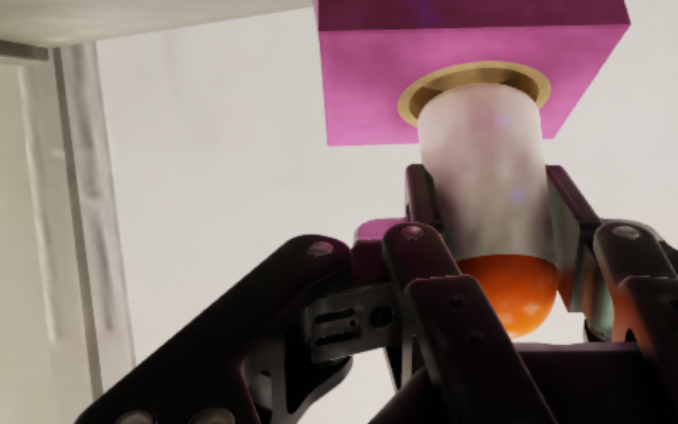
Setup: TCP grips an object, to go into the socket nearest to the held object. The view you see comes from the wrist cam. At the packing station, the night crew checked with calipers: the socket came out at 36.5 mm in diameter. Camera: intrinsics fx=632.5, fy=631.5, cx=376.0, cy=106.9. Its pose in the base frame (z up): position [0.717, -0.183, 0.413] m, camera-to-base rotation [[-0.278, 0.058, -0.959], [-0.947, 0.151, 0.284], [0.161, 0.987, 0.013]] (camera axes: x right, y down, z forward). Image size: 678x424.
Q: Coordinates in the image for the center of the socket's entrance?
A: (473, 101)

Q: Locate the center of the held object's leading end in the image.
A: (476, 113)

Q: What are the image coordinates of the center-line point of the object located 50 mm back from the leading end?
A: (497, 290)

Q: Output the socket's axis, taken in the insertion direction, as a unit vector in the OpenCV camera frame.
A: [-0.05, -0.88, 0.46]

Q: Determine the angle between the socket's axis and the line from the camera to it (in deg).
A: 63°

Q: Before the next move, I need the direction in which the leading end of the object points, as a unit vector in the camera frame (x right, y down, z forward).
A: [-0.01, -0.83, 0.55]

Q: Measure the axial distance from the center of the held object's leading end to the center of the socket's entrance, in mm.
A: 3.8 mm

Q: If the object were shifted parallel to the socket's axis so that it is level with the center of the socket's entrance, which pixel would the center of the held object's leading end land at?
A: (475, 101)

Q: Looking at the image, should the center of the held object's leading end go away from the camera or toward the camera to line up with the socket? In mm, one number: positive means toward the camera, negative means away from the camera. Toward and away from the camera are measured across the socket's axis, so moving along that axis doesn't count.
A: 0.3

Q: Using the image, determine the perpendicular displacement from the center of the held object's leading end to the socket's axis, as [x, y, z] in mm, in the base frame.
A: [0.3, 0.4, -0.1]

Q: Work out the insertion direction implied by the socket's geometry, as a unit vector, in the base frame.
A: [-0.48, 0.05, -0.88]

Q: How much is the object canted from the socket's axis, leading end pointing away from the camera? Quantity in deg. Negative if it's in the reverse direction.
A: 6
